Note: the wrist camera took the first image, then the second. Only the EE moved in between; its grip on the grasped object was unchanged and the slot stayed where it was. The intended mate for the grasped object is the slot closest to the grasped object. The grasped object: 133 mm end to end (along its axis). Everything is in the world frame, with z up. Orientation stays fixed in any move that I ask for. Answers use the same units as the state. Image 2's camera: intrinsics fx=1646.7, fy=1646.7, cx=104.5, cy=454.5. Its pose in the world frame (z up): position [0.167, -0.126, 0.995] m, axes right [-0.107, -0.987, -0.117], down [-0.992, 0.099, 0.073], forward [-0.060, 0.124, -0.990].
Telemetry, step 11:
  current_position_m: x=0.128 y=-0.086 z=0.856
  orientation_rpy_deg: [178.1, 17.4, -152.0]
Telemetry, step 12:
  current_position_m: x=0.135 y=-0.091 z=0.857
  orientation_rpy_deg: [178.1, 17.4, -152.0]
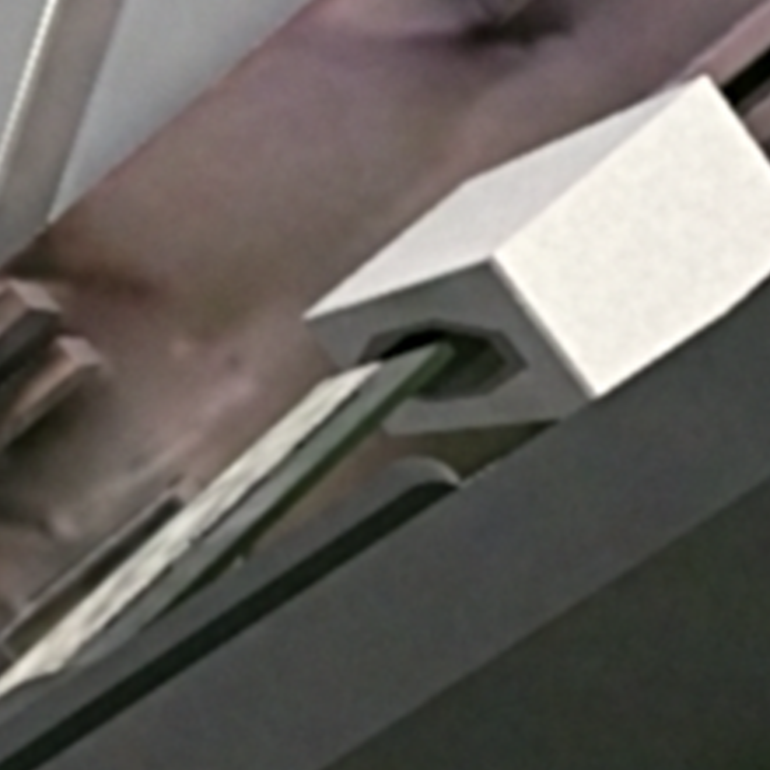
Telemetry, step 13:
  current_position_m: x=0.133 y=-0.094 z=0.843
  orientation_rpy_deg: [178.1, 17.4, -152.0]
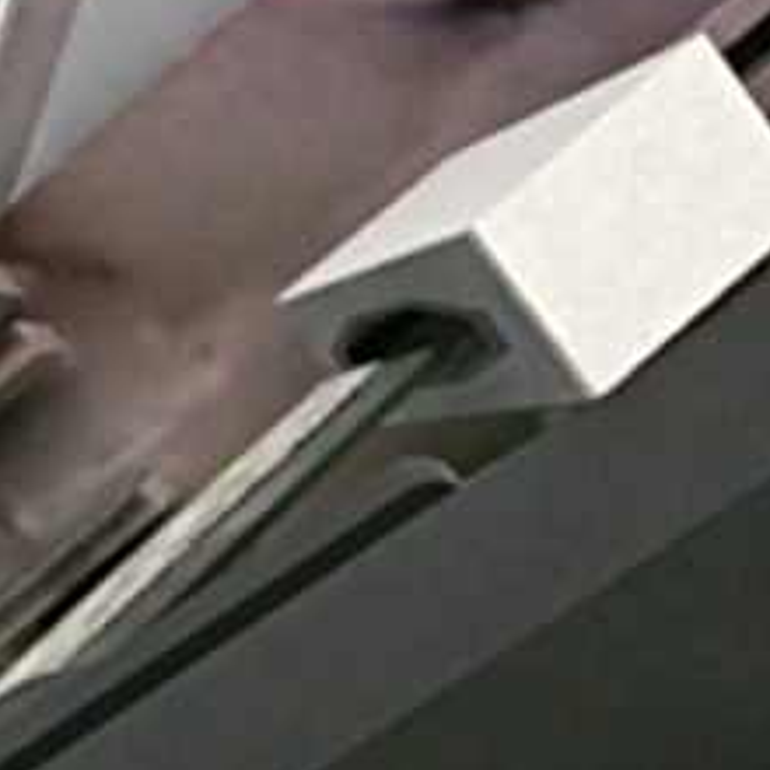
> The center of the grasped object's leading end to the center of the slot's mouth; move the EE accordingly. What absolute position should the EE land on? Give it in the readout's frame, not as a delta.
x=0.135 y=-0.097 z=0.840
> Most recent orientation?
[178.1, 17.4, -152.0]
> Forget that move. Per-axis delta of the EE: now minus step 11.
x=0.005 y=-0.008 z=-0.013
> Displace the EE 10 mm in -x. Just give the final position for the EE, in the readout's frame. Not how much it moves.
x=0.123 y=-0.094 z=0.843
